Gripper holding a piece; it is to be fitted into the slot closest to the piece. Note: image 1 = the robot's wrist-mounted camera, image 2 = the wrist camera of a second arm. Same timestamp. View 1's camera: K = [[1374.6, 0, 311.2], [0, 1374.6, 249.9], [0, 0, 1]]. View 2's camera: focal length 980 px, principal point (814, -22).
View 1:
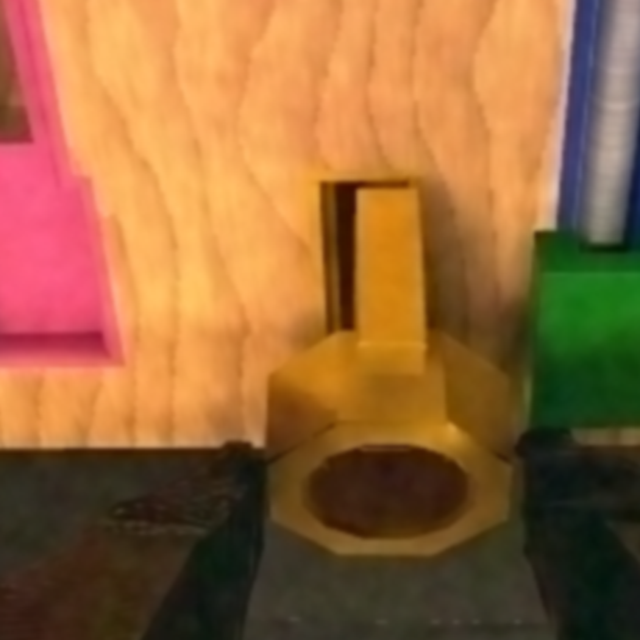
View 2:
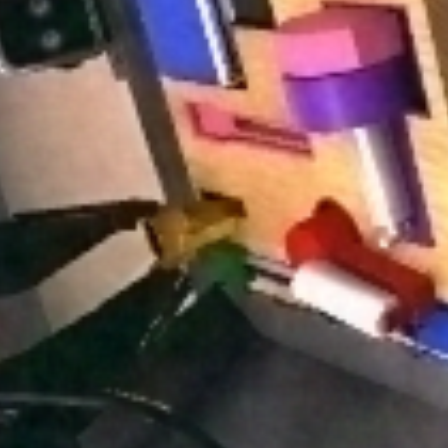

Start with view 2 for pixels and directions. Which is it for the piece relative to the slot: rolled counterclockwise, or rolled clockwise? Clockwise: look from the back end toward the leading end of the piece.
Clockwise
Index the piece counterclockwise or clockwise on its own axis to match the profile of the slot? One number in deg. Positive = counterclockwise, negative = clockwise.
2
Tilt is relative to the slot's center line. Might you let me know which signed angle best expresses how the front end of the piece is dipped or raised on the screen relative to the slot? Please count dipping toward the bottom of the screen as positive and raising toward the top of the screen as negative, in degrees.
+2°
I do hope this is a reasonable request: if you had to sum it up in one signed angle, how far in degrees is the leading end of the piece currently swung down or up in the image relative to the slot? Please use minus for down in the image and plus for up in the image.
-2°
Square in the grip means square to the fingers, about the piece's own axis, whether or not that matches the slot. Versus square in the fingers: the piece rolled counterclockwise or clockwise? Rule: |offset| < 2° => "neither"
neither
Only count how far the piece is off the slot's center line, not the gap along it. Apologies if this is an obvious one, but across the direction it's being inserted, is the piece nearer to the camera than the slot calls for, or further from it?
nearer
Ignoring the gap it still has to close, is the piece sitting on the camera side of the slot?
Yes
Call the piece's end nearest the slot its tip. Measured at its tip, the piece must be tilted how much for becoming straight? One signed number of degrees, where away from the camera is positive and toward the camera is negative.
+8°
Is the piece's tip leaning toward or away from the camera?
It's leaning toward the camera.
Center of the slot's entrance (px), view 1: (367, 307)
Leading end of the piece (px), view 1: (384, 292)
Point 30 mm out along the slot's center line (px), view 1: (366, 493)
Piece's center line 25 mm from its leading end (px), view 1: (388, 470)
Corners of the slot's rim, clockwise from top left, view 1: (322, 183), (405, 182), (405, 414), (333, 414)
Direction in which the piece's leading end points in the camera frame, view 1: [0.02, -0.74, 0.67]
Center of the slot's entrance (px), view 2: (222, 203)
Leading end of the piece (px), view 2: (221, 213)
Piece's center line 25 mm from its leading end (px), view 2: (161, 238)
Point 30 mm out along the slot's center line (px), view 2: (154, 233)
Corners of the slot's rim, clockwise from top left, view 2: (199, 188), (242, 200), (247, 219), (204, 206)
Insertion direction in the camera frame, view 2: [0.52, -0.26, 0.81]
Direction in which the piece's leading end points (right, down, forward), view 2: [0.63, -0.27, 0.73]
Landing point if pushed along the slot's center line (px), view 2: (230, 209)
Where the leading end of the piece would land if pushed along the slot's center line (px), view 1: (383, 270)
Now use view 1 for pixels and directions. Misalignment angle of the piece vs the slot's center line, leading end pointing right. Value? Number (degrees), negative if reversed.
-1
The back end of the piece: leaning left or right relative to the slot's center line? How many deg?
Right, 1°
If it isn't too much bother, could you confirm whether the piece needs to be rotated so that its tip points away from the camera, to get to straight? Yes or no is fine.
Yes
